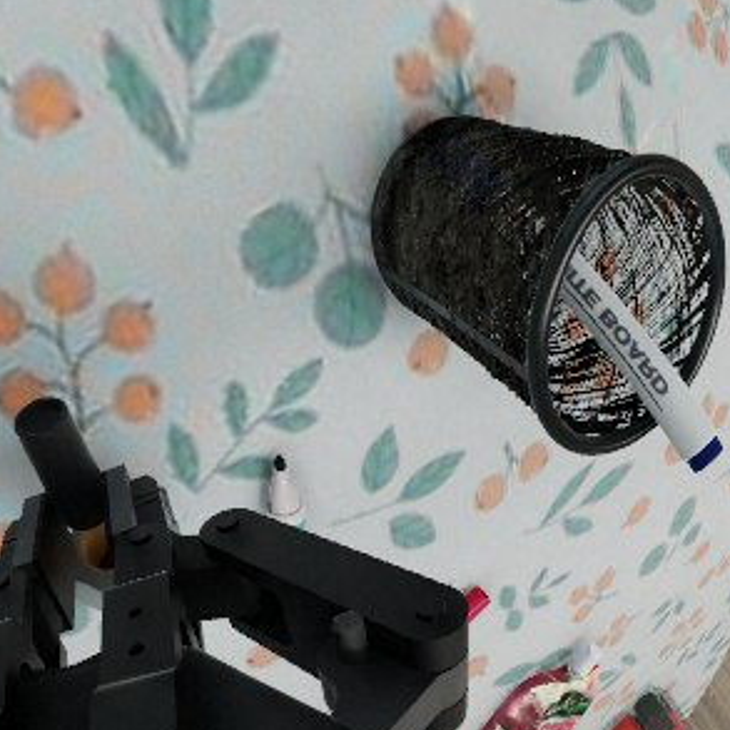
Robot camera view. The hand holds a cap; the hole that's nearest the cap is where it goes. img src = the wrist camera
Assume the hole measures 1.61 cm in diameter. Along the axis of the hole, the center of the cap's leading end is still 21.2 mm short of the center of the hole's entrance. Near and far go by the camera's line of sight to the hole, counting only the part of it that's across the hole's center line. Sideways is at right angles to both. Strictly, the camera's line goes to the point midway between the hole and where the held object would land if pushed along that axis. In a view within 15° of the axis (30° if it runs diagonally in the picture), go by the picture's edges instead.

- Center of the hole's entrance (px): [108, 544]
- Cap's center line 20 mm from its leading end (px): [63, 462]
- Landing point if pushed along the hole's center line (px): [102, 536]
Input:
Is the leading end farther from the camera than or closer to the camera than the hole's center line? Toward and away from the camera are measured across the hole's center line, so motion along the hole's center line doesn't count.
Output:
Farther
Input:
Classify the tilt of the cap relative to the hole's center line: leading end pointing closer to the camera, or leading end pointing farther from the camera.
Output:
Closer
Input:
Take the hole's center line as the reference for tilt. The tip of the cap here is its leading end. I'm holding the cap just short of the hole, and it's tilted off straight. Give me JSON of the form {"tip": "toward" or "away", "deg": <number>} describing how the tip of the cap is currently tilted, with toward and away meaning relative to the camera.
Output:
{"tip": "toward", "deg": 13.0}
